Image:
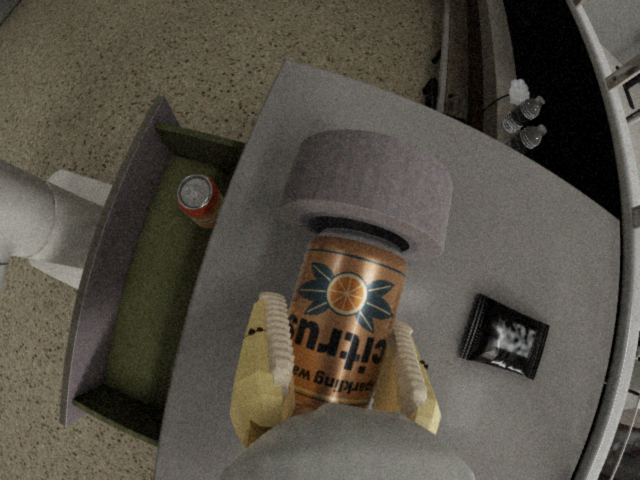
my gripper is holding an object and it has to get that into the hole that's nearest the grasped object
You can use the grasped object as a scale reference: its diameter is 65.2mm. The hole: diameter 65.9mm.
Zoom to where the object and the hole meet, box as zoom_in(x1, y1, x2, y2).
zoom_in(190, 140, 530, 480)
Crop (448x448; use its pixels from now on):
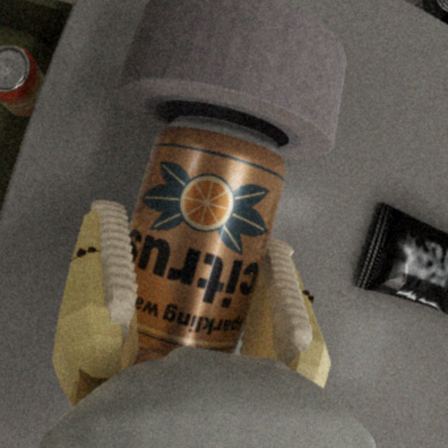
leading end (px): [226, 134]
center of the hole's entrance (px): [221, 126]
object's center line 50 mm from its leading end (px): [199, 234]
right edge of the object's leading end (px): [279, 148]
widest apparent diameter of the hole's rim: 137 px
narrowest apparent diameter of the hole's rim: 34 px
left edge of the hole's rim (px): [155, 110]
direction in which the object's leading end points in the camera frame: [0.27, -0.94, 0.19]
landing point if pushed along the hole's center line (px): [227, 130]
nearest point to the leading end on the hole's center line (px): [220, 130]
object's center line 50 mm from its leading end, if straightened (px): [199, 234]

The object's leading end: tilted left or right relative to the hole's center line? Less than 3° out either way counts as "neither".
neither

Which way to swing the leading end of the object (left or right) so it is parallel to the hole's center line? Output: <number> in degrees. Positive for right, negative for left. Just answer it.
-0.4

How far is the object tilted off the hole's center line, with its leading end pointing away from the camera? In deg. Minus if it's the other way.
-0.4

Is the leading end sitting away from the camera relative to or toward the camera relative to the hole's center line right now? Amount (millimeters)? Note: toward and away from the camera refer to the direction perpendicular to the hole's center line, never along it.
Hard to tell from this view: probably between 5.0 mm toward and 6.0 mm away. I'd look again from closer, or from another side.
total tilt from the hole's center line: 0.6°
